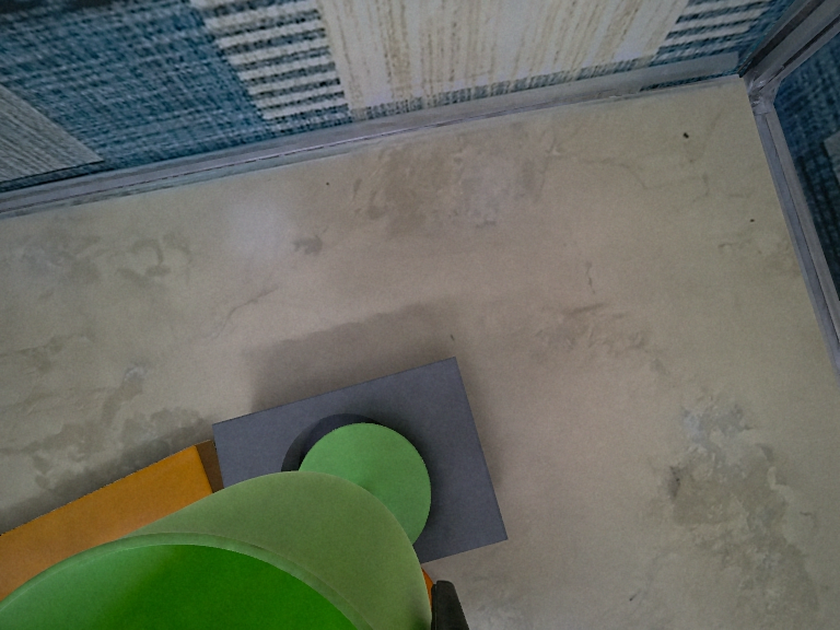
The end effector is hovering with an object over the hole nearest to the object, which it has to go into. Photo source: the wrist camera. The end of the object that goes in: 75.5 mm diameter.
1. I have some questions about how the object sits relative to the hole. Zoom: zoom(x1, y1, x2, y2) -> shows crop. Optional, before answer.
zoom(230, 270, 590, 630)
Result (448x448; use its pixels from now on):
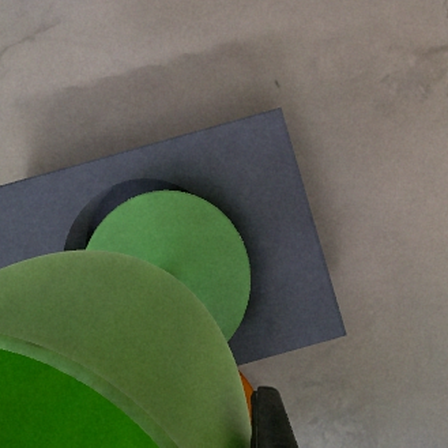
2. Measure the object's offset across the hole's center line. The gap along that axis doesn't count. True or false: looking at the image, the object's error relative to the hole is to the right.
True
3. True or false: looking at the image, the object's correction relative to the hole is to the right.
False
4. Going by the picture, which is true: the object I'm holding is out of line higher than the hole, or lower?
lower
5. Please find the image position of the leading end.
(165,277)
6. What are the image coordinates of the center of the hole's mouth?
(143,262)
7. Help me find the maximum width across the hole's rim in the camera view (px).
173
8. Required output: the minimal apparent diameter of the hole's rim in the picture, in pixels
163
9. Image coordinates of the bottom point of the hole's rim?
(141,351)
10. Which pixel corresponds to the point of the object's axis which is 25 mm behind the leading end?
(154,296)
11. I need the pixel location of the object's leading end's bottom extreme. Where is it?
(163,369)
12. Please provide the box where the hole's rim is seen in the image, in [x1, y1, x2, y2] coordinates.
[62, 178, 226, 351]
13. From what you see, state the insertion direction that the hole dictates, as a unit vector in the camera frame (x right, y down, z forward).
[0.03, 0.13, 0.99]
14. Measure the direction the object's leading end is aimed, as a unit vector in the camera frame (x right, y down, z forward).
[0.03, 0.15, 0.99]
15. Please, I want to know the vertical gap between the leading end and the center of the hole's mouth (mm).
12.5
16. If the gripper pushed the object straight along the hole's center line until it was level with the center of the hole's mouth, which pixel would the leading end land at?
(170,269)
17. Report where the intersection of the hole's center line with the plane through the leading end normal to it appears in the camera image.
(137,270)
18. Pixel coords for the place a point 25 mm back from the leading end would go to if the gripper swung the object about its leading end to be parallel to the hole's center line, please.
(154,297)
